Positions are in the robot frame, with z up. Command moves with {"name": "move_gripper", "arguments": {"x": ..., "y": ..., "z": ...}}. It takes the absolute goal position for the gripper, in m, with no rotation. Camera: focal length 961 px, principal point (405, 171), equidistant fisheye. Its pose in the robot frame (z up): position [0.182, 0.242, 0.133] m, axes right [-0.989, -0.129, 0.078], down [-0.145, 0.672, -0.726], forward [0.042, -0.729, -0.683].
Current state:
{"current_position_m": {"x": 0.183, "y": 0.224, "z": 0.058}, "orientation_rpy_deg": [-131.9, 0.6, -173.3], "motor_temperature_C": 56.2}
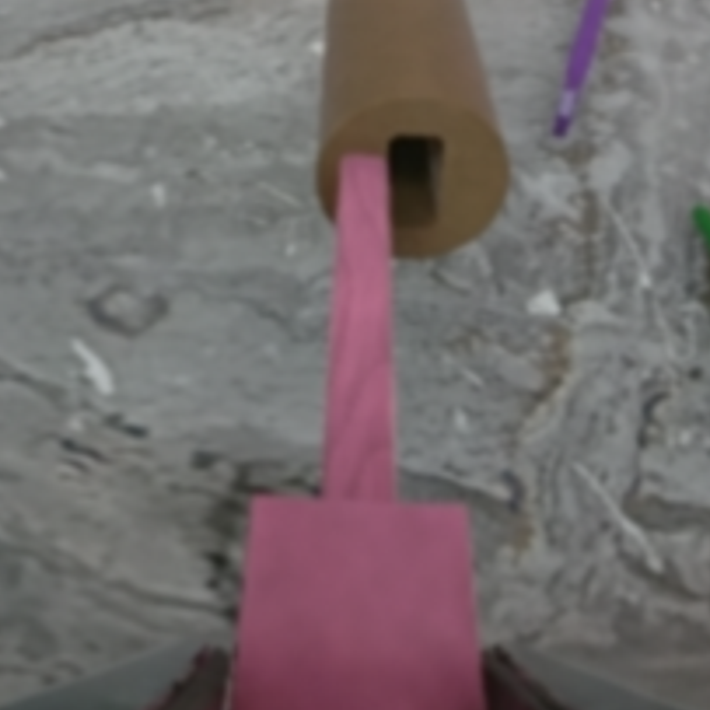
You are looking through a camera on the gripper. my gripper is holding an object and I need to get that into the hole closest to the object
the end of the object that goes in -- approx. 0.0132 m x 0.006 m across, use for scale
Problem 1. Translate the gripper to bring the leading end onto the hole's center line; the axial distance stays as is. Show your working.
Now at {"x": 0.183, "y": 0.224, "z": 0.058}
Move by {"x": -0.007, "y": -0.001, "z": 0.000}
x: 0.183 - 0.007 = 0.176
y: 0.224 - 0.001 = 0.223
z: 0.058 + 0.000 = 0.058
So: {"name": "move_gripper", "arguments": {"x": 0.176, "y": 0.223, "z": 0.058}}
